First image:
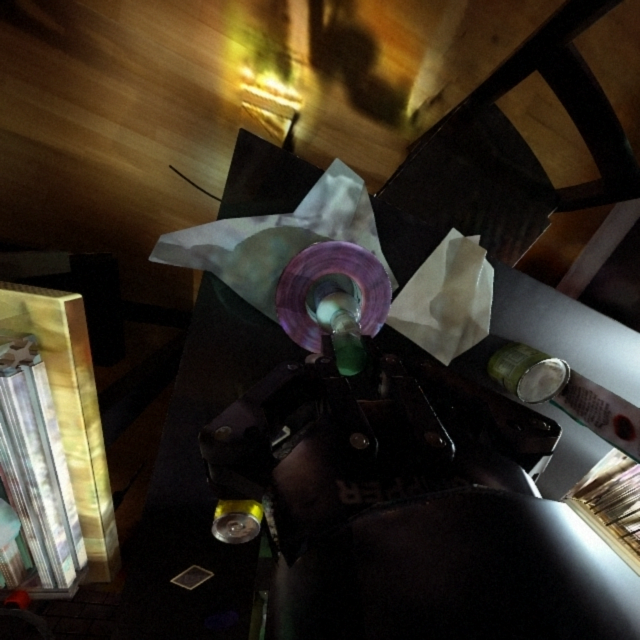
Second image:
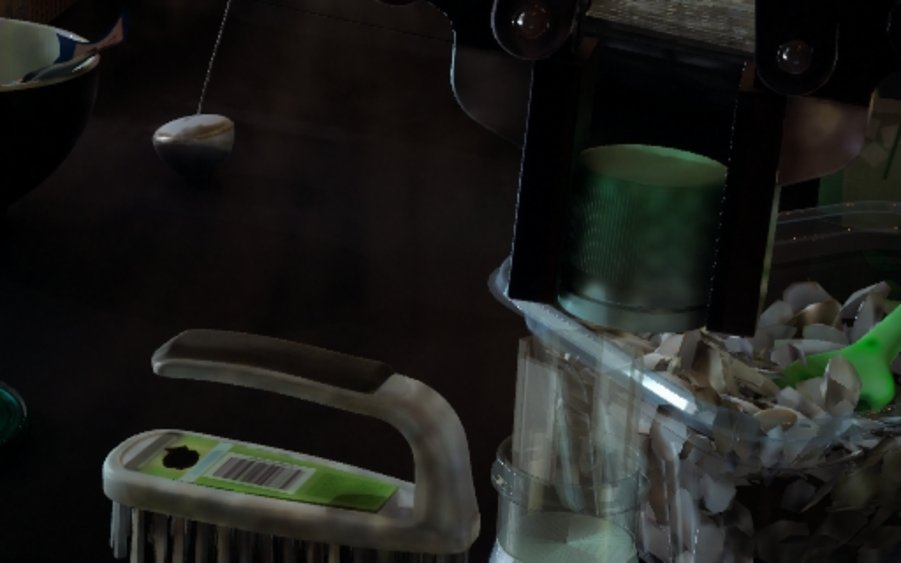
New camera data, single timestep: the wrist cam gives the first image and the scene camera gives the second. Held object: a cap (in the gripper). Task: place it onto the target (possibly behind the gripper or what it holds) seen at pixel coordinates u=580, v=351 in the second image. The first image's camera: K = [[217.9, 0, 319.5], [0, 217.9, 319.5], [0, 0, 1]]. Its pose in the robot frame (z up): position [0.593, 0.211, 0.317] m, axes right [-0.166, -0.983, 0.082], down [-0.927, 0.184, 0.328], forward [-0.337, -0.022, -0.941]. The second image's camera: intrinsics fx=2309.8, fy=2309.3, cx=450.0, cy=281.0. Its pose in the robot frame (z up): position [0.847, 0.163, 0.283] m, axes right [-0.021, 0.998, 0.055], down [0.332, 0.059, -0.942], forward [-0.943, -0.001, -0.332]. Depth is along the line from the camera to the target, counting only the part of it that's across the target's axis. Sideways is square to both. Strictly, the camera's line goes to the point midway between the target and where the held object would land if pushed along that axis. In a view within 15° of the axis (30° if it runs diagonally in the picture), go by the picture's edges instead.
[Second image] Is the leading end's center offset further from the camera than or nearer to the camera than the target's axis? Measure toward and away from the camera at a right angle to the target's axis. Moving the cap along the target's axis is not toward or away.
further
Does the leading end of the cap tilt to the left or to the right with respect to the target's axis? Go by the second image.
left
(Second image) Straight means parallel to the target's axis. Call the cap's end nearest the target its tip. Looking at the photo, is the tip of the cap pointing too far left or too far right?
It's pointing too far left.
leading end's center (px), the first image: [344, 346]
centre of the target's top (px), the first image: [352, 339]
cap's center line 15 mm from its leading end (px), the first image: [347, 355]
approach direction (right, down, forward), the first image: [-0.08, -0.33, 0.94]
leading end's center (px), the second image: [637, 305]
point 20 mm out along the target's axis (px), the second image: [590, 229]
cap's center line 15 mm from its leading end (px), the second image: [648, 213]
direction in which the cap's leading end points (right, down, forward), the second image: [-0.08, 0.94, 0.32]
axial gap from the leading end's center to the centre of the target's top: 7.7 mm
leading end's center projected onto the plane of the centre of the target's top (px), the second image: [633, 352]
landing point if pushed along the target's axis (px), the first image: [342, 342]
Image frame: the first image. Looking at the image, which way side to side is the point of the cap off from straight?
Right
